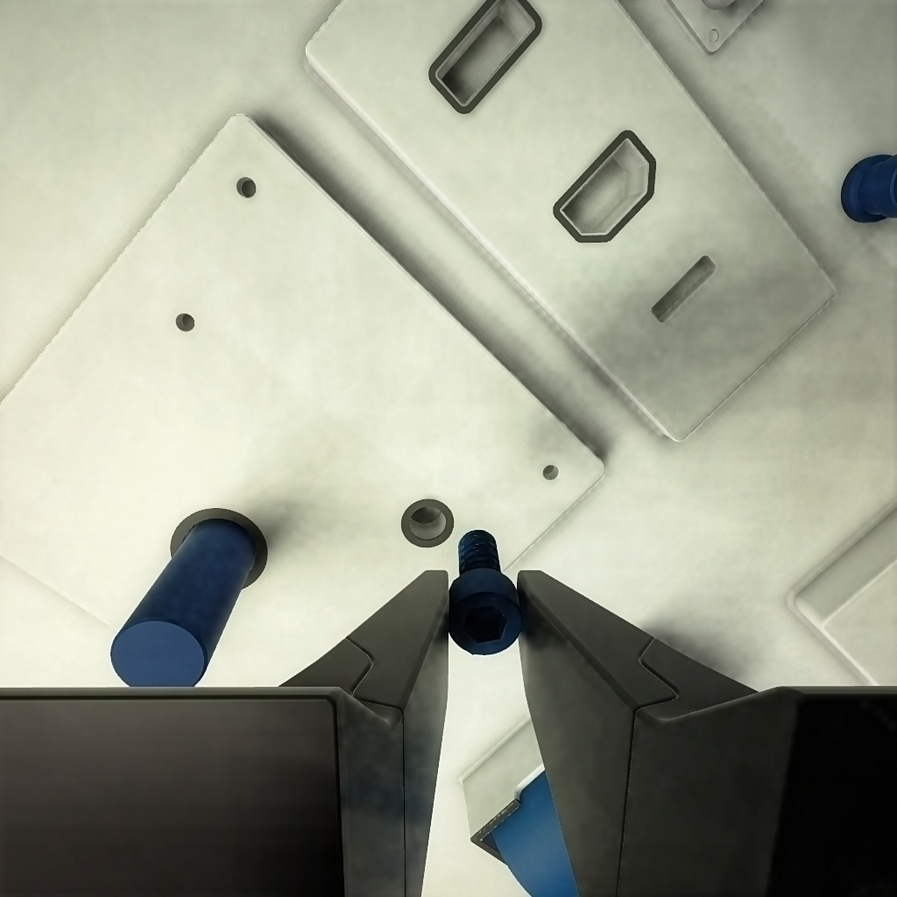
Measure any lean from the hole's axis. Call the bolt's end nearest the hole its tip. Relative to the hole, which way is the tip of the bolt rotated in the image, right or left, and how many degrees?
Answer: Right, 6 degrees
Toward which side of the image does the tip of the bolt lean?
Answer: Right
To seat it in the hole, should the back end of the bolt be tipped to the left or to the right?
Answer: right
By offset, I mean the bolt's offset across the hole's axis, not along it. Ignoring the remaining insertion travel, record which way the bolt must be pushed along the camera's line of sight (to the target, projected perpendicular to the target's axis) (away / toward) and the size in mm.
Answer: Away, 0.9 mm
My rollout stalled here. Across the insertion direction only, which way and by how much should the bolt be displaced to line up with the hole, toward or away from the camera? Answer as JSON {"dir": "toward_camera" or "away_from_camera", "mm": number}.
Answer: {"dir": "away_from_camera", "mm": 0.9}
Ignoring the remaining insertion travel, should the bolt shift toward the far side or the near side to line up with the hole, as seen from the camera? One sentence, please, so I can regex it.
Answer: It should shift toward the far side.
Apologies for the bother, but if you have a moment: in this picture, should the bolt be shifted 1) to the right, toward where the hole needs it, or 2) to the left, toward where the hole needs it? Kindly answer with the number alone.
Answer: 2
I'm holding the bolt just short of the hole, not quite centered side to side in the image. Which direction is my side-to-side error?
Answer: Rightward.
